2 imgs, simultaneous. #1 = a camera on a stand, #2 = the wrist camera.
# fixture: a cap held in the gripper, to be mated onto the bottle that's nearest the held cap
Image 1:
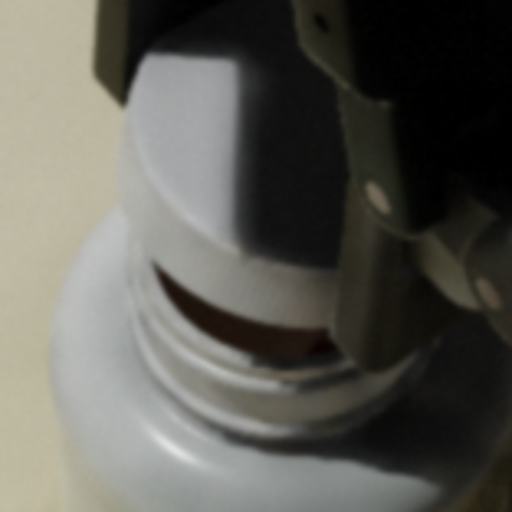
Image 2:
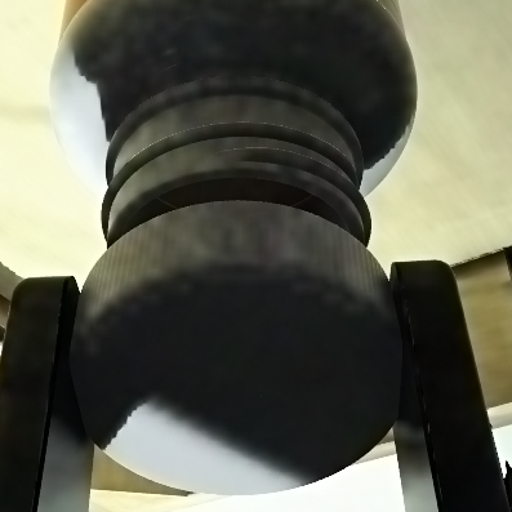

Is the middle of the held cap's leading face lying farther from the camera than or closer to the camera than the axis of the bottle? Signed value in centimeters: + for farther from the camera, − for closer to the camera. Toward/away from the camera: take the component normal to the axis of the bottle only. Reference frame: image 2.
-0.03
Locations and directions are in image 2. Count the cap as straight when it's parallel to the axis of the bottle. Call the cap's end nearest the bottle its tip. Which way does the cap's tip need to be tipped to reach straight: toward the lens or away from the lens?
Toward the lens, by 13°.
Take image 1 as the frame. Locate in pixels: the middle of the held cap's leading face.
[288, 185]
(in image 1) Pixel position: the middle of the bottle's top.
[286, 236]
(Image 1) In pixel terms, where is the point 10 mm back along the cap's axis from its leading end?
[305, 132]
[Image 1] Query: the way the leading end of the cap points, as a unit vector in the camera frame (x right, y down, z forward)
[-0.20, 0.58, 0.79]
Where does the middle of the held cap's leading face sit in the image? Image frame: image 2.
[236, 327]
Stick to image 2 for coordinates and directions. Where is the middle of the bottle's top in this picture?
[235, 255]
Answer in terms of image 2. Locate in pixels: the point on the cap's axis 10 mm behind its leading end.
[237, 387]
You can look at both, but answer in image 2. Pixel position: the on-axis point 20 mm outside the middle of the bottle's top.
[238, 387]
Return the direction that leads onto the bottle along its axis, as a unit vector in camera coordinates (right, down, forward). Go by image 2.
[-0.01, -0.76, 0.65]
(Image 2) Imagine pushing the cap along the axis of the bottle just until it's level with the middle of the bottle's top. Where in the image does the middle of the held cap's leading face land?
[235, 254]
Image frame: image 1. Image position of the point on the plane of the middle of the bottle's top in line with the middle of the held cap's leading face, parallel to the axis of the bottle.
[288, 234]
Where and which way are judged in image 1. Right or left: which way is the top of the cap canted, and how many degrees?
Right, 11 degrees
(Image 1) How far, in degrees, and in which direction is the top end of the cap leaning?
11° to the right
